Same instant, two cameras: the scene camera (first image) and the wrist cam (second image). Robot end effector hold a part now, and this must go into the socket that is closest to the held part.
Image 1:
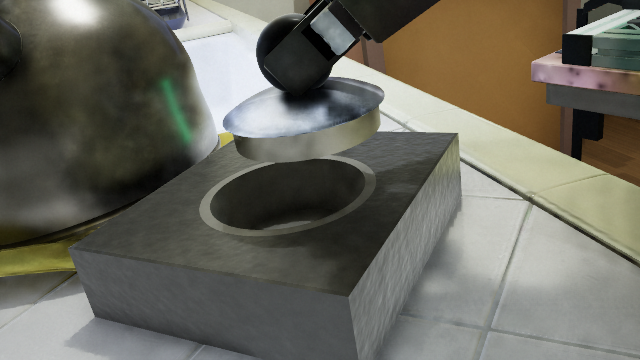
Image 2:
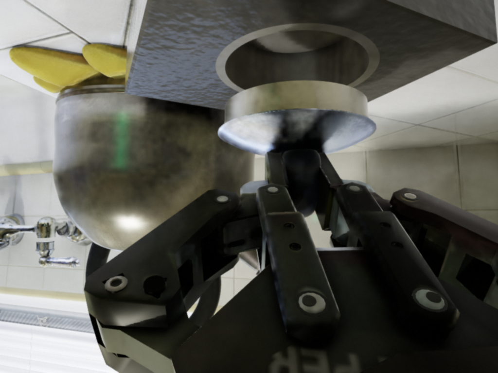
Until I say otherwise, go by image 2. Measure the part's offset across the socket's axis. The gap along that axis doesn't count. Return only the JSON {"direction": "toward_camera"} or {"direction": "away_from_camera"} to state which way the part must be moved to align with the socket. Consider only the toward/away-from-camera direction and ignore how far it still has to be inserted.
{"direction": "away_from_camera"}
